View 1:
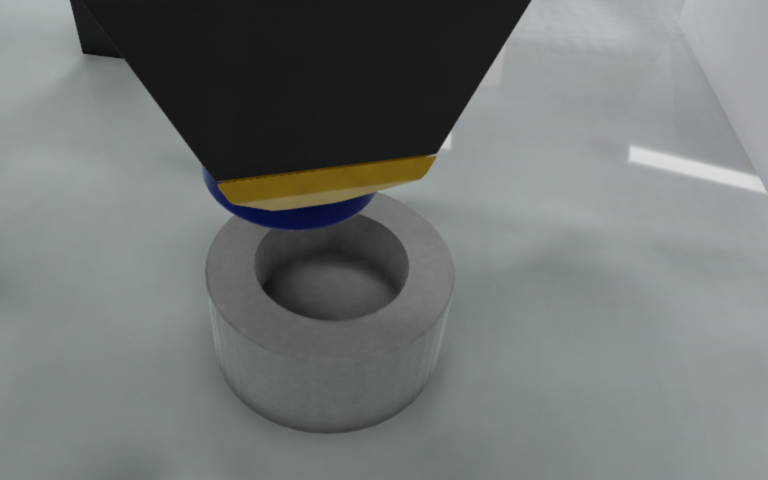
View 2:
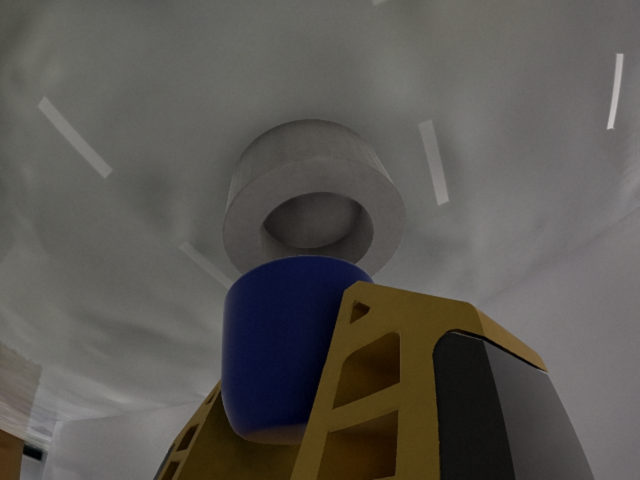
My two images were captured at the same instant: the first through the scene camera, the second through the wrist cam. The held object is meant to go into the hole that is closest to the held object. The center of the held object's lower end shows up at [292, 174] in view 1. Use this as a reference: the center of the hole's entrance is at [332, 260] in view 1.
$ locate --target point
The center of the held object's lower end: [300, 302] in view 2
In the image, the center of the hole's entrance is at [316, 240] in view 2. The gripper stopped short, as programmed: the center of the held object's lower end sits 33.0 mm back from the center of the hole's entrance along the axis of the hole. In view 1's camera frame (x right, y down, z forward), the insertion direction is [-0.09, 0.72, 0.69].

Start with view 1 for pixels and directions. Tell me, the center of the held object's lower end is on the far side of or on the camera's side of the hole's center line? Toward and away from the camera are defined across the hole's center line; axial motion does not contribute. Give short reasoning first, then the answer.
View 1: leading end at [292, 174], hole at [332, 260]
View 2: leading end at [300, 302], hole at [316, 240]
Let g be the gap along the axis, d the offset away from view 1's camera, and s the offset to the right in view 1
s ≈ -11.0 mm
In view 1 it looks 21.1 mm out along the axis: 0.7 g + 0.71 d + 0.03 s = 21.1
In view 2 it looks 16.6 mm out along the axis: 0.68 g - 0.37 d + 0.63 s = 16.6
Solving: g = 33.2 mm, d = -2.6 mm
Answer: camera's side
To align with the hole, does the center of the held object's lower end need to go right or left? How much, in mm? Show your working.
Leading end at [292, 174], hole at [332, 260]
Gap along the axis ≈ 33.0 mm
Pushed straight in, it lands at [293, 266]
Its miss has a component of 38.6 px left
Scale that way ≈ 3.51 px/mm
Offset = 38.6 / 3.51 = 11.0 mm
Answer: right, 11.0 mm
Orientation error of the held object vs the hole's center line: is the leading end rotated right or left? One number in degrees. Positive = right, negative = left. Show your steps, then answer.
Leading end at [292, 174]
10 mm back along its center line: [294, 142]
If it were straight, that would be at [292, 141]
The difference has a component of 1.8 px right
At about 4.2 px/mm, that's 1.8 / 4.2 = 0.4 mm
Its rear end leans asin(0.4 / 10) = 2° that way, so its leading end points left
Answer: -2
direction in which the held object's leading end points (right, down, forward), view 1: [-0.13, 0.71, 0.69]
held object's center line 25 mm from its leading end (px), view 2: [311, 384]
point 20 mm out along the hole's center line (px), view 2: [324, 281]
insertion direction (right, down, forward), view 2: [-0.13, -0.67, 0.73]
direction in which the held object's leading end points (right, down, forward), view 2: [-0.14, -0.70, 0.70]
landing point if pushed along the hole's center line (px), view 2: [293, 228]
